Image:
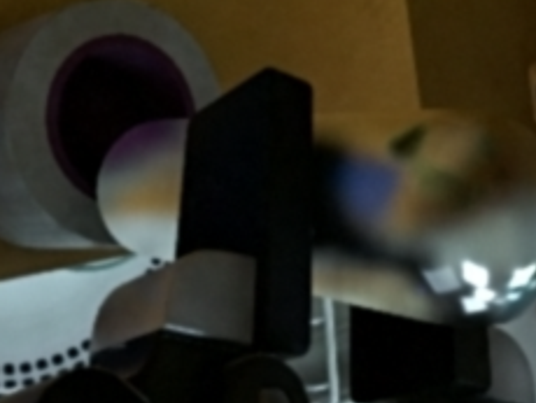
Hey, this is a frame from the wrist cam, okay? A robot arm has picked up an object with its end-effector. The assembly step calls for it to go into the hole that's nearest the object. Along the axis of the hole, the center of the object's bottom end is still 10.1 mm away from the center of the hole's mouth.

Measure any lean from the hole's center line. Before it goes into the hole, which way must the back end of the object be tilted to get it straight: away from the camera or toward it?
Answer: The back end must be tilted 8° away from the camera.
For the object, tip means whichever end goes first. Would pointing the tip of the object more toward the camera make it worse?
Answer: No
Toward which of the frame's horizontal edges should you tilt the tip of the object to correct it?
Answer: Toward the bottom edge
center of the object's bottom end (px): (157, 187)
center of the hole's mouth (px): (125, 119)
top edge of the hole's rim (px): (116, 45)
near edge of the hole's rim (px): (57, 126)
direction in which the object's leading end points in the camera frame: [-0.57, 0.08, 0.82]
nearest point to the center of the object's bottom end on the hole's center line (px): (152, 114)
